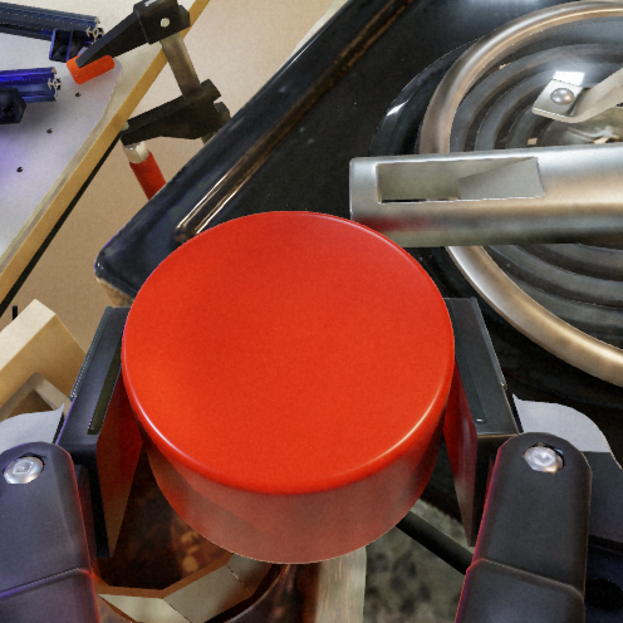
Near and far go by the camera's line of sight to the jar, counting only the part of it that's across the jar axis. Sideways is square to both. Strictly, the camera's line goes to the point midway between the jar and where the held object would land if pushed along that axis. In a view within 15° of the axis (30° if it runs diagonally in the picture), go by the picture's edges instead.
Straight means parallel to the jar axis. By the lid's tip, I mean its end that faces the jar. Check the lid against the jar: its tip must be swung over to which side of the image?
Right
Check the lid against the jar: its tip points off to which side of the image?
Left
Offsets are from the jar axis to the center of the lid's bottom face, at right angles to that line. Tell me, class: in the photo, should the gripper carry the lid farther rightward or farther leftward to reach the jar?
It should carry it farther leftward.
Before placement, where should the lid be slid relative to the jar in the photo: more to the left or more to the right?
It should be slid more to the left.
